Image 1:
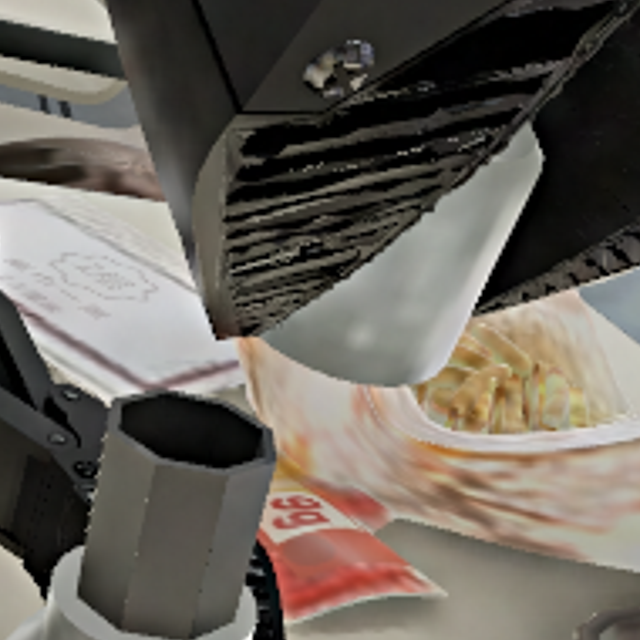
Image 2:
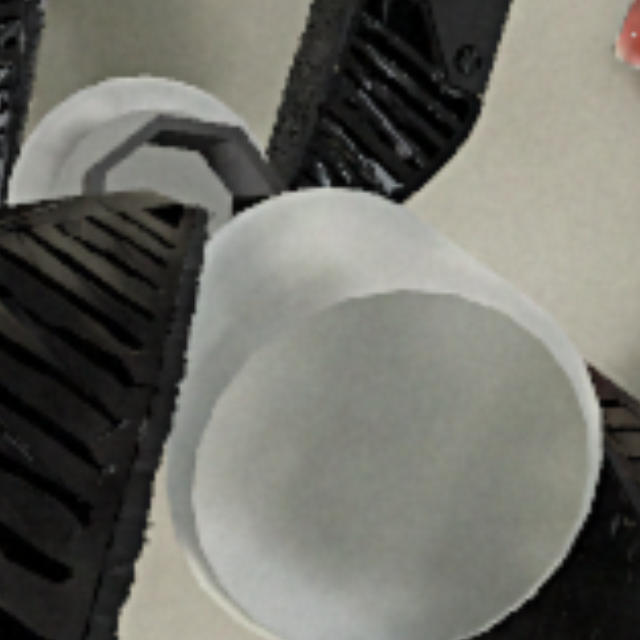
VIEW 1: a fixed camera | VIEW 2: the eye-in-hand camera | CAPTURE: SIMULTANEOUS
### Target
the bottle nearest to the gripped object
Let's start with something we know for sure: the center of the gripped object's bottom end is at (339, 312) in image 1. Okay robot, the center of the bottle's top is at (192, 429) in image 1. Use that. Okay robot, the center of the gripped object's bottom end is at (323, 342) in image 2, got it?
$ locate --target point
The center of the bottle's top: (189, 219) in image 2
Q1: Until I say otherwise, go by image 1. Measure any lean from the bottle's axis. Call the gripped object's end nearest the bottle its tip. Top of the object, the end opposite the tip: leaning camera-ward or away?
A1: Camera-ward

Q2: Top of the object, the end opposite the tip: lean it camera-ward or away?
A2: Away

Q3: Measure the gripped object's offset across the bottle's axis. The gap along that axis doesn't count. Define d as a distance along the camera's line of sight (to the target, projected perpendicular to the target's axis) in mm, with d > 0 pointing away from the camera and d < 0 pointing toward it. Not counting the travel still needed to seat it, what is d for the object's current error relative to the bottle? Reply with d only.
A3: 2.5

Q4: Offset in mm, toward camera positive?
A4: -2.5 mm
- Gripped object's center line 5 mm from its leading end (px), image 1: (354, 276)
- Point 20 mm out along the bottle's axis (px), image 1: (227, 272)
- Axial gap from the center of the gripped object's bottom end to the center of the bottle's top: 17.9 mm
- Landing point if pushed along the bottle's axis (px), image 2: (274, 318)
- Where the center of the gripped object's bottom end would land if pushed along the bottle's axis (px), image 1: (302, 447)

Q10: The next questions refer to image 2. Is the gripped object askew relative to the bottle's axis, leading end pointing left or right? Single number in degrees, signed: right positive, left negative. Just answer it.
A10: 7.0

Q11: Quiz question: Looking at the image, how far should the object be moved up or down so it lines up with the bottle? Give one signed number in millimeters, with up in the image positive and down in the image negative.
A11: +10.4 mm

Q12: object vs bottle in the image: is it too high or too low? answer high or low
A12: low
